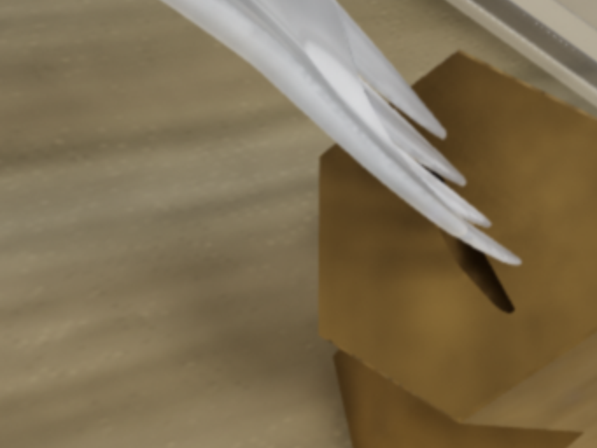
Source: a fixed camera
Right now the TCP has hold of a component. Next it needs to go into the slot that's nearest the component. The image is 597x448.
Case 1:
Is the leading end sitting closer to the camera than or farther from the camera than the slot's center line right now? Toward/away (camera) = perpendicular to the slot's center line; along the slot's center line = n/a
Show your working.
Leading end at (477, 200), slot at (456, 233)
Gap along the axis ≈ 3.3 mm
Pushed straight in, it lands at (490, 204)
Its miss has a component of 23.5 px closer to the camera
Scale that way ≈ 7.8 px/mm
Offset = 23.5 / 7.8 = 3.0 mm
=> closer

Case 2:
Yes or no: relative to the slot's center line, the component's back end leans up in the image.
yes

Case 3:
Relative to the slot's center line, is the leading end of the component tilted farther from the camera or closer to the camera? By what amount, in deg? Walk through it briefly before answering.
If it were straight, the component would be seen about 28° from end-on
It's seen about 18° from end-on
Its back end leans 28 - 18 = 10° closer to the camera, so its leading end points farther from the camera
=> 10 degrees farther

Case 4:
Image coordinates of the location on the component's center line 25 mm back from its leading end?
(417, 151)

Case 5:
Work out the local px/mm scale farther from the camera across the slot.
7.7

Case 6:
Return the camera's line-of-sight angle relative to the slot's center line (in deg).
28

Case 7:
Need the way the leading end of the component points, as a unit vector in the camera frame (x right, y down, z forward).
[0.25, 0.14, 0.96]

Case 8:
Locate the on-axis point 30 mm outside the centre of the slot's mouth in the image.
(319, 191)

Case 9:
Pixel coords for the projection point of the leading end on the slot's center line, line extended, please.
(443, 229)

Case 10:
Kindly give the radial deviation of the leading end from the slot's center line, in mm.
5.2
